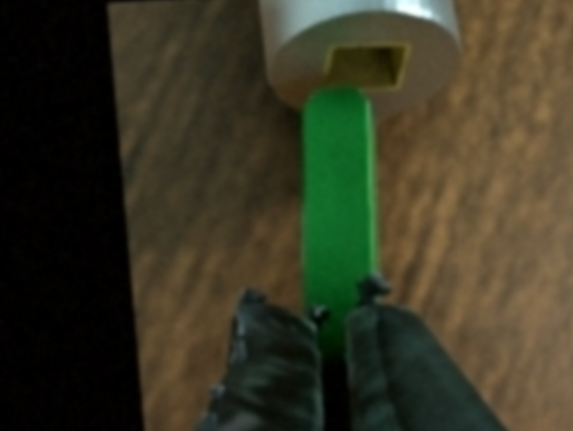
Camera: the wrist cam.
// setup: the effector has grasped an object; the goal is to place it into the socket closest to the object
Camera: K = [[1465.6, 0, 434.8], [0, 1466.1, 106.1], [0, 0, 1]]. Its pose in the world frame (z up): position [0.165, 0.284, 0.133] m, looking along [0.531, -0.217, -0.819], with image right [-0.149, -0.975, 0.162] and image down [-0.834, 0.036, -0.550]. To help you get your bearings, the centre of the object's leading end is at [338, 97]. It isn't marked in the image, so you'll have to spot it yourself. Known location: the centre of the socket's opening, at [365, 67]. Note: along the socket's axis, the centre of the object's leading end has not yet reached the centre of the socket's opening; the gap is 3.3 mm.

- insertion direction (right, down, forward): [-0.15, -0.83, 0.53]
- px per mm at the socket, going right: 10.7
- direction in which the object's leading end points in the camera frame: [-0.05, -0.84, 0.53]
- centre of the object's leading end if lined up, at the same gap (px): [370, 97]
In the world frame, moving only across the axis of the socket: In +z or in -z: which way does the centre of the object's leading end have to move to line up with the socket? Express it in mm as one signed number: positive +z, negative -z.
-0.2
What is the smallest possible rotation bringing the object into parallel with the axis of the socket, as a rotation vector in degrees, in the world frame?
[0, 1, 6]
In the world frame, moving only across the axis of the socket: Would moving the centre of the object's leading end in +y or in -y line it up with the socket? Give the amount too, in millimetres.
2.9 mm -y
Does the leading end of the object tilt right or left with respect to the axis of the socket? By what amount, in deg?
6 deg right
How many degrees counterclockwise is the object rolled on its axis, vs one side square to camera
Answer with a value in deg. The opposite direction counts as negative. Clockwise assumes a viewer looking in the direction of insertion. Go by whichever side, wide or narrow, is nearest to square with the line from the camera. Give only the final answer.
7
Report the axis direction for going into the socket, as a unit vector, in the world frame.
[1.00, 0.00, 0.00]
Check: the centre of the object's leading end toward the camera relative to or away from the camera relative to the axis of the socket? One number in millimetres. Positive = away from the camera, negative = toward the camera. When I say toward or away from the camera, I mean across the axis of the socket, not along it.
-0.8
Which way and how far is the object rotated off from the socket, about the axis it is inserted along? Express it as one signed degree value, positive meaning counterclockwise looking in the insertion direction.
+14°
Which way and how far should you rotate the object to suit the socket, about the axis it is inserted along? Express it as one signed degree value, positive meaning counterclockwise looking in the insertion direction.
-14°
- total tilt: 6 deg
